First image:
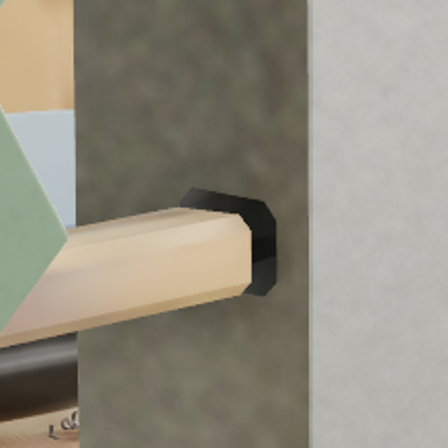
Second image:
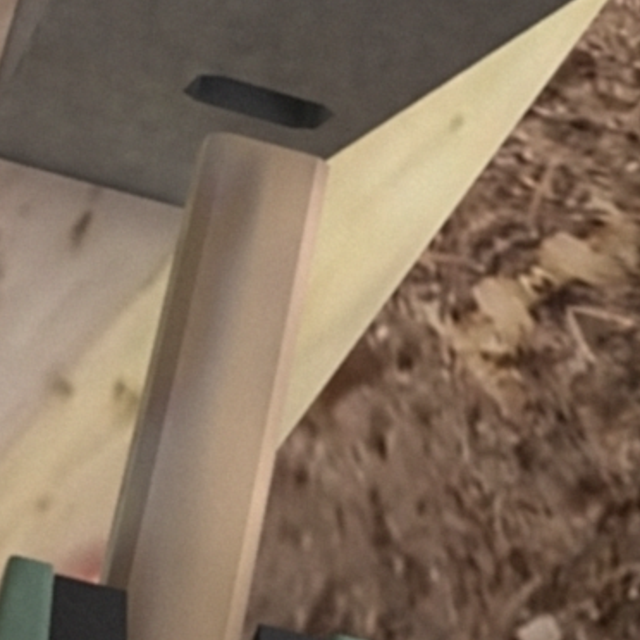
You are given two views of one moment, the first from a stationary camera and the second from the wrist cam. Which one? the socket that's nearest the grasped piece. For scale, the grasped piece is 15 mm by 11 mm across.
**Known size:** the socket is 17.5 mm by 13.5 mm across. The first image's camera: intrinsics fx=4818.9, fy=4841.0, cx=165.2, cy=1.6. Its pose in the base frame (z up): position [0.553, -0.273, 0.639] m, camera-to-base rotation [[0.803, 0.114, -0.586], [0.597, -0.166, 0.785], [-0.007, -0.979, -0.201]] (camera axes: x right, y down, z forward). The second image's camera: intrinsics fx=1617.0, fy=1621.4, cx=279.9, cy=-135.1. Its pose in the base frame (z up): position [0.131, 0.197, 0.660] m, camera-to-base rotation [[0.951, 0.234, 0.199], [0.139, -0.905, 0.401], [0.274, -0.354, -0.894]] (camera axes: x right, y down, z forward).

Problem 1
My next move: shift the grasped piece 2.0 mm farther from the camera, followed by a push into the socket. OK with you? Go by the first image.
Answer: No. Tilt the grasped piece's rear end 3° down in the image, pivoting on its leading end. Twist it 3° clockwise, as seen from its rear end. Then make that move, and guide it straight in.
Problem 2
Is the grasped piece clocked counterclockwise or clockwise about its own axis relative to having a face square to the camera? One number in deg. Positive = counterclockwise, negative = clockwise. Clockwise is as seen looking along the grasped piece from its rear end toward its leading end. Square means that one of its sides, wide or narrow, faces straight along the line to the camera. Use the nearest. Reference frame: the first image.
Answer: -15
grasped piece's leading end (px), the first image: (208, 250)
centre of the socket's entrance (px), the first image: (227, 241)
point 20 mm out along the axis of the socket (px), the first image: (132, 270)
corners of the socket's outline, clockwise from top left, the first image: (179, 184), (276, 203), (277, 299), (179, 279)
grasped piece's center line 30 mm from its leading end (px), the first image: (61, 281)
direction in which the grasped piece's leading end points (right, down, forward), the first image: [0.66, -0.10, 0.75]
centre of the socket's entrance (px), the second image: (258, 102)
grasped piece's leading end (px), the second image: (263, 157)
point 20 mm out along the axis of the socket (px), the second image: (222, 265)
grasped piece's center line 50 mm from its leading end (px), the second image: (169, 605)
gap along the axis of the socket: 6.4 mm
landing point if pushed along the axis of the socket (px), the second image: (274, 106)
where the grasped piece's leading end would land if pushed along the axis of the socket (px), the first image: (239, 241)
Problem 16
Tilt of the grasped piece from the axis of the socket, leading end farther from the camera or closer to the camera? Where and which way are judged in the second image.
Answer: farther
